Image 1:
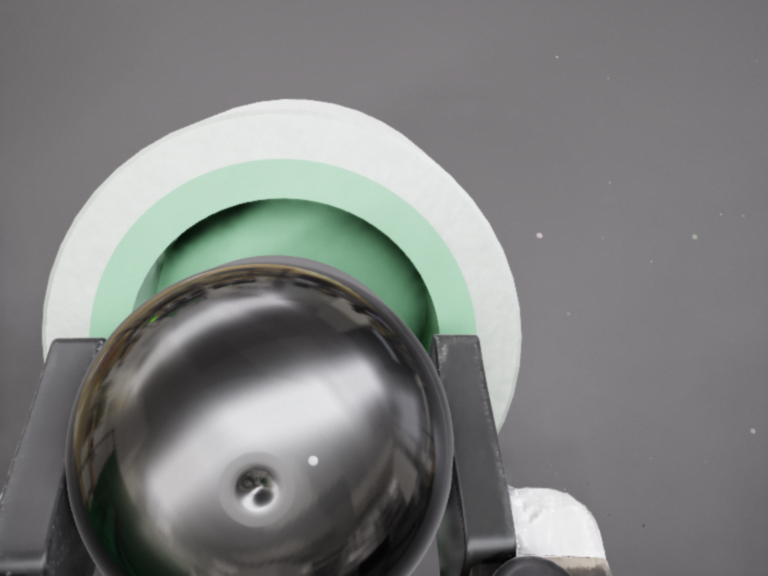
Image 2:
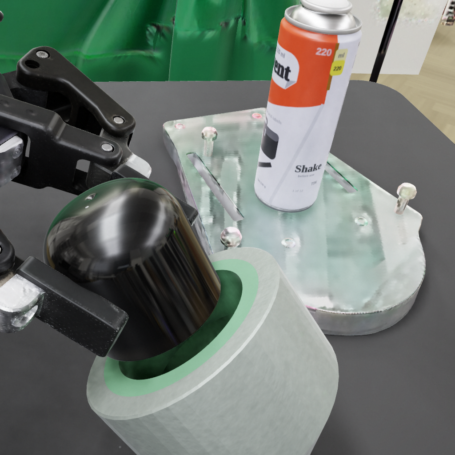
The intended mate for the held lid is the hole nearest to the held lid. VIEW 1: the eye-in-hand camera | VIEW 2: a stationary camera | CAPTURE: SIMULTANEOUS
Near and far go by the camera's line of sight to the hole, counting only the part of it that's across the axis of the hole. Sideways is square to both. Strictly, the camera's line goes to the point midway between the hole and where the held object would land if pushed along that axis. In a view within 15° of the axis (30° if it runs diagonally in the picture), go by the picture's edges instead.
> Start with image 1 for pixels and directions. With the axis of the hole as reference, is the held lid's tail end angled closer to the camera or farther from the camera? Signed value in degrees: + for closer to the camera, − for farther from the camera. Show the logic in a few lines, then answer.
Leading end at [275, 404]
50 mm back along its center line: [258, 481]
If it were straight, that would be at [248, 564]
The difference has a component of 78.5 px closer to the camera
At about 7.47 px/mm, that's 78.5 / 7.47 = 10.5 mm
Its tail end leans asin(10.5 / 50) = 12° that way, so its leading end points farther from the camera
Final answer: +12

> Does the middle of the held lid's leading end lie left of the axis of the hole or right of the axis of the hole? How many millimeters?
Left, 0.4 mm

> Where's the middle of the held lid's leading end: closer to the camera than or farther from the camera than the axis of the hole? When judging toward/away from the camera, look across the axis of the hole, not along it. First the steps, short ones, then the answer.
Image 1: leading end at [275, 404], hole at [286, 352]
Image 2: leading end at [158, 307], hole at [179, 319]
Let g be the gap along the axis, d the offset away from image 1's camera, and s the offset to the right in image 1
s ≈ -0.4 mm
In image 1 it looks 9.4 mm out along the axis: 0.33 g + 0.94 d = 9.4
In image 2 it looks 8.9 mm out along the axis: 0.9 g + 0.39 d - 0.22 s = 8.9
Solving: g = 6.4 mm, d = 7.7 mm
Final answer: Farther
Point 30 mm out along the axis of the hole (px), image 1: [275, 418]
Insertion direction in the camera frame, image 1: [-0.06, -0.25, 0.97]
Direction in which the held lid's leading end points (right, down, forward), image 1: [-0.09, -0.05, 0.99]
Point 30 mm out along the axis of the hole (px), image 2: [133, 262]
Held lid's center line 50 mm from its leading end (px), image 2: [95, 204]
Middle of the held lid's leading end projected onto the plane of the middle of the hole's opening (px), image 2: [168, 319]
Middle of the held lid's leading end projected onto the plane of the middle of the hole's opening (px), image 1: [277, 390]

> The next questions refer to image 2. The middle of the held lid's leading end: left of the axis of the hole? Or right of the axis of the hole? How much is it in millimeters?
Left, 3.3 mm

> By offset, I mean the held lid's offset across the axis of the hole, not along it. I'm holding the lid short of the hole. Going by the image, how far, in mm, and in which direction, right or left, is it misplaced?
3.3 mm, left
